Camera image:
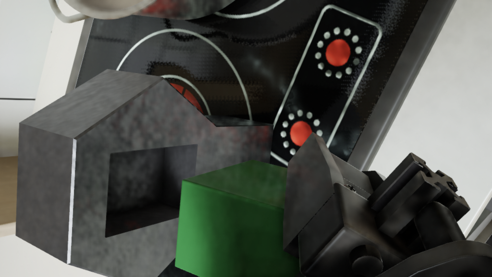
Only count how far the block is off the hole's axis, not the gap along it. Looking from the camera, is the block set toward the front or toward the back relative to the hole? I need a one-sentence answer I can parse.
It is set toward the back.

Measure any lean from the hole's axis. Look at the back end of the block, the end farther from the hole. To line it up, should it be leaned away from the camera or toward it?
Toward it

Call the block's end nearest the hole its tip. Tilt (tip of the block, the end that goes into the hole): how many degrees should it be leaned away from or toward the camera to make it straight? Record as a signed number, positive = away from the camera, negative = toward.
5°

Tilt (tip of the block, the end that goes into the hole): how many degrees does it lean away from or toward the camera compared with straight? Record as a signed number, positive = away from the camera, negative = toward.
-5°

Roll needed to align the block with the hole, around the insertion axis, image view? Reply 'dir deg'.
cw 2

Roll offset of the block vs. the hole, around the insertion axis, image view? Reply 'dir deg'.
ccw 2

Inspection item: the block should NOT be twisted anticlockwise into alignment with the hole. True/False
True
